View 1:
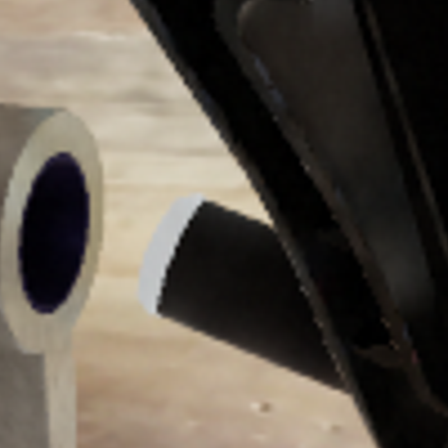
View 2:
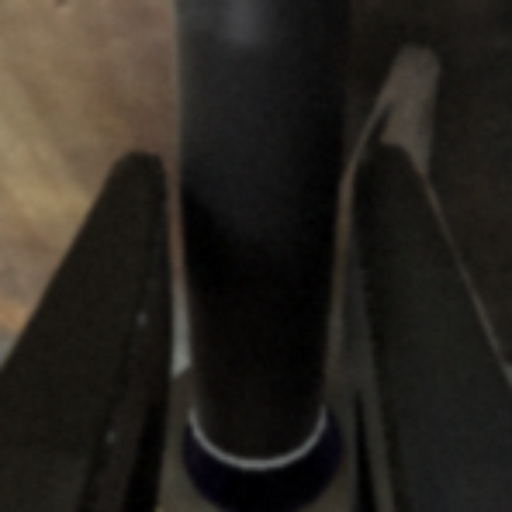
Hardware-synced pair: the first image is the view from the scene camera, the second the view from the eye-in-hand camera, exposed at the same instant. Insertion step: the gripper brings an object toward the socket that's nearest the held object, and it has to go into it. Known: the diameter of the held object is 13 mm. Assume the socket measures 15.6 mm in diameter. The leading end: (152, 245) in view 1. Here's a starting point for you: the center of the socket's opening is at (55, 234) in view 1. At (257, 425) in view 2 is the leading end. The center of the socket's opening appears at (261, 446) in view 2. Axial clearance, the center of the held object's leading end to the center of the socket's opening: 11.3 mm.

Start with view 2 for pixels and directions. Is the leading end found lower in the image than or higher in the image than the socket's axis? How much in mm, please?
1 mm lower
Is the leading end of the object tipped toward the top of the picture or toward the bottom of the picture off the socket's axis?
down
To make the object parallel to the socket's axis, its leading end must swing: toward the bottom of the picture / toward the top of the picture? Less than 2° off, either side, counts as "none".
up
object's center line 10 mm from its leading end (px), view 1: (241, 282)
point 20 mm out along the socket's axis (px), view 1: (233, 258)
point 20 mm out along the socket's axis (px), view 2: (248, 397)
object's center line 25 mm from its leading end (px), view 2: (259, 280)
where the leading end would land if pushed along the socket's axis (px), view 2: (264, 451)
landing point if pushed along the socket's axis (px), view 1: (53, 232)
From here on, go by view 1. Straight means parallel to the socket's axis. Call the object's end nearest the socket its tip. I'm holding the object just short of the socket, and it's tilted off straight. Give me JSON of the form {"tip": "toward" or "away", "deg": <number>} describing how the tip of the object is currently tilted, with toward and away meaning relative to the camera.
{"tip": "toward", "deg": 9.1}
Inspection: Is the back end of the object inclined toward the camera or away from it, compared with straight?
The back end is inclined 9.1° away from the camera.
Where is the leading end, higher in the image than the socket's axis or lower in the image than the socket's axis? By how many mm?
0 mm
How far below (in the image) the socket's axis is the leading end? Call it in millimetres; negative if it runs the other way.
0
